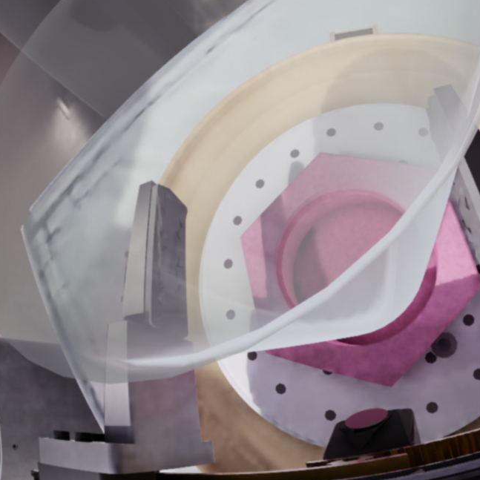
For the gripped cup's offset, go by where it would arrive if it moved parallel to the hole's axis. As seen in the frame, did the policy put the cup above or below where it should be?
Below

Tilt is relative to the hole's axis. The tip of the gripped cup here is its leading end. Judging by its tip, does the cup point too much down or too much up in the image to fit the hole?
down

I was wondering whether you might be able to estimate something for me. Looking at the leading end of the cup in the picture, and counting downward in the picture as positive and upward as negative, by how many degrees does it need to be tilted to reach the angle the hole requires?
-3°

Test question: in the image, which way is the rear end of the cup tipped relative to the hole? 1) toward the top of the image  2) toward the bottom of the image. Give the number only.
1

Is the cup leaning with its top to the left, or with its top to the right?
Top to the left

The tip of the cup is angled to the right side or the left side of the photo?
It is angled to the right side.
